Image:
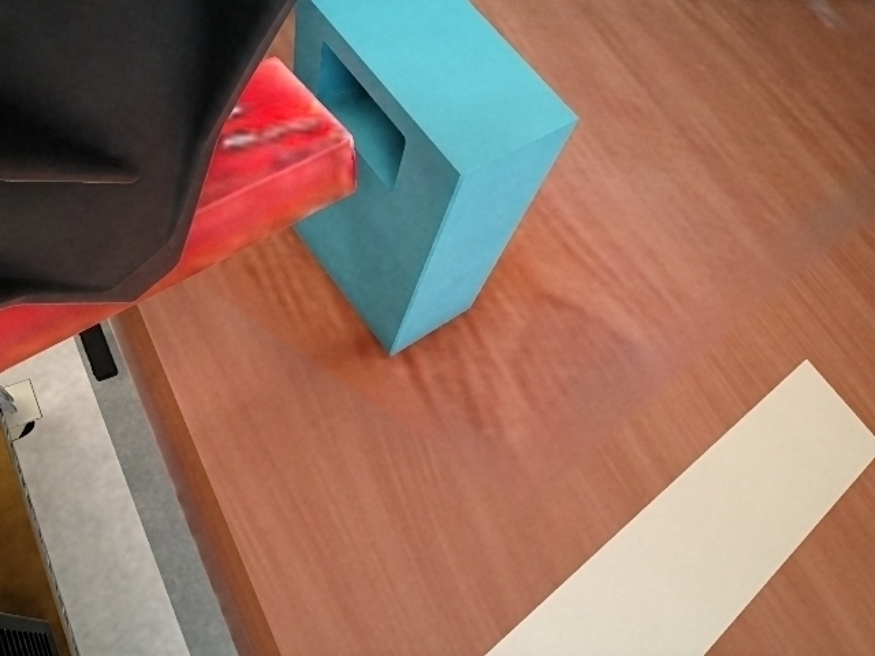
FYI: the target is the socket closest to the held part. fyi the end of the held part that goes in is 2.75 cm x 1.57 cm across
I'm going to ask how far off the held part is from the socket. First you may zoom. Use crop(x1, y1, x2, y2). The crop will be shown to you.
crop(140, 0, 470, 330)
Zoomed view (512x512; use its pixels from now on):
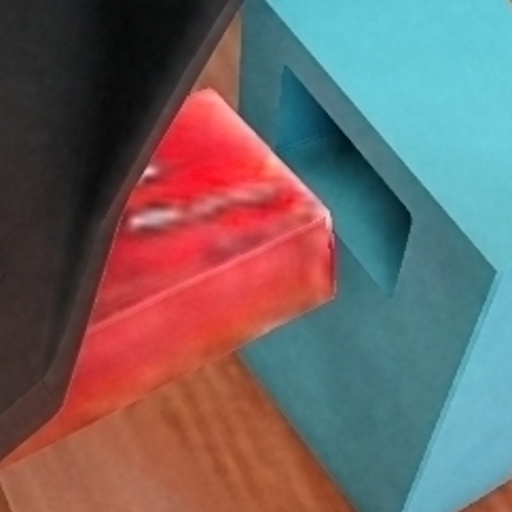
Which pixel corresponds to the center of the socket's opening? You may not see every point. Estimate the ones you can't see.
(339, 184)
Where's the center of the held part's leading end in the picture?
(276, 192)
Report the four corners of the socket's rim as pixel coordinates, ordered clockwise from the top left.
(283, 60), (414, 216), (391, 301), (274, 157)
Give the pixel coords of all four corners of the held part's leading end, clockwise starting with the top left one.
(212, 81), (336, 209), (339, 300), (226, 177)
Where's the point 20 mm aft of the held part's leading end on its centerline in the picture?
(137, 255)
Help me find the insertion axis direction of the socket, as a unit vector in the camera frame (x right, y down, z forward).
[0.77, -0.47, 0.44]
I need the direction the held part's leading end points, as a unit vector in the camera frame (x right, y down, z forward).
[0.78, -0.50, 0.37]
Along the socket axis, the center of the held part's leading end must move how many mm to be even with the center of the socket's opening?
8.9 mm
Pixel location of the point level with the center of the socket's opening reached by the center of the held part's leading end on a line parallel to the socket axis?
(333, 169)
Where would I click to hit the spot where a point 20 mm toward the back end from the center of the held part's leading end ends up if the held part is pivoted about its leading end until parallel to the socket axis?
(136, 248)
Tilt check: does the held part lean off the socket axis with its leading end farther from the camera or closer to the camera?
Closer
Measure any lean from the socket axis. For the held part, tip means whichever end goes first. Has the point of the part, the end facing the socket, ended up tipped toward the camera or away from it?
Toward the camera
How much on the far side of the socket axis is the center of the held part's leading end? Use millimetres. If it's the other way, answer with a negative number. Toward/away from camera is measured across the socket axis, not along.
0.0
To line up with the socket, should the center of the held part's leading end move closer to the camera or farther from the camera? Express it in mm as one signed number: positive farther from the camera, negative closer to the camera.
0.0
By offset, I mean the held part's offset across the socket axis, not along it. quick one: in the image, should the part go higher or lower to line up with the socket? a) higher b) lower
b
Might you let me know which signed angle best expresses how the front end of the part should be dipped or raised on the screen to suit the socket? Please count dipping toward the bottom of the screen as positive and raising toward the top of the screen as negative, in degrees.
+2°
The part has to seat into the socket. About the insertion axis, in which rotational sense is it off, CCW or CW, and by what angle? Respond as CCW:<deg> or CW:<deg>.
CCW:8
